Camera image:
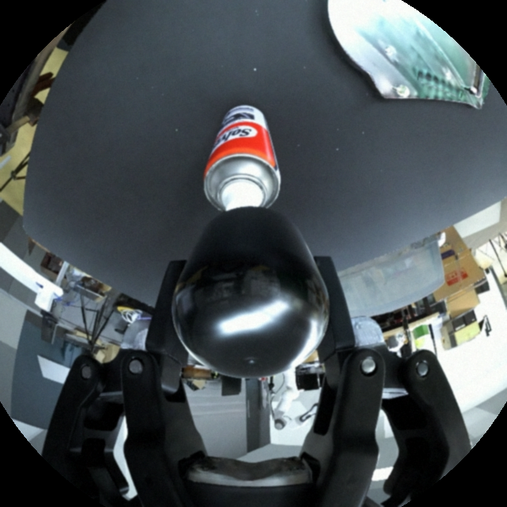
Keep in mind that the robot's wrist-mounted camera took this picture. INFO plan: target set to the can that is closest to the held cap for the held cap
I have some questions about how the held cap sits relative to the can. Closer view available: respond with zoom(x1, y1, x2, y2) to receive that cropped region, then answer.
zoom(90, 150, 360, 420)
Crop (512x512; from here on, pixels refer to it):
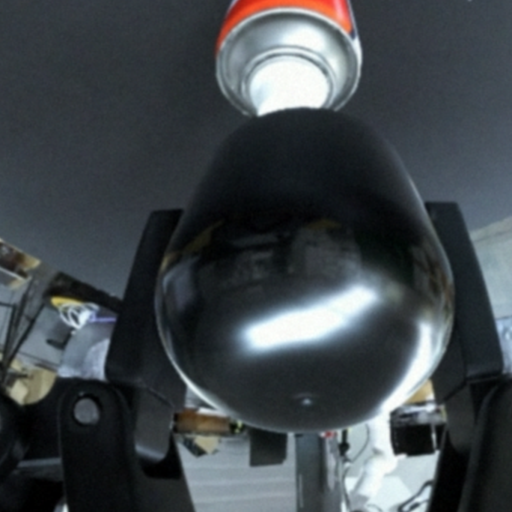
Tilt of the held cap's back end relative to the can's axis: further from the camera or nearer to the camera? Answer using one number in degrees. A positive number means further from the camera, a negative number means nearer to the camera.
-24.8
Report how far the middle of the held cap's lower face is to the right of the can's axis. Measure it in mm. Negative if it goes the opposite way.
+5.4
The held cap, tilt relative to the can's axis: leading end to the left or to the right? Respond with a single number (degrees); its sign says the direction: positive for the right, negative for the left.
+1.3
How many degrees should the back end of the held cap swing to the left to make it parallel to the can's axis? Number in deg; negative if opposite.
-1.3
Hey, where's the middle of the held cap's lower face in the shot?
(305, 210)
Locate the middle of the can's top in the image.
(285, 117)
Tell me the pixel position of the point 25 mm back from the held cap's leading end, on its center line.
(305, 277)
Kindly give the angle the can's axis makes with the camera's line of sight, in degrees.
41.8
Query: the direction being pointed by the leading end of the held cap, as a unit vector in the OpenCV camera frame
[-0.01, -0.48, 0.88]
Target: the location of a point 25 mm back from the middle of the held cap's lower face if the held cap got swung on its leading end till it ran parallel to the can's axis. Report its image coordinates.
(306, 306)
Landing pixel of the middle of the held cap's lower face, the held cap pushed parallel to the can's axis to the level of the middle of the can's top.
(303, 118)
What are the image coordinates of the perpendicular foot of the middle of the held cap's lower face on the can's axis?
(283, 209)
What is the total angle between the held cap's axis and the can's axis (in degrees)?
24.9
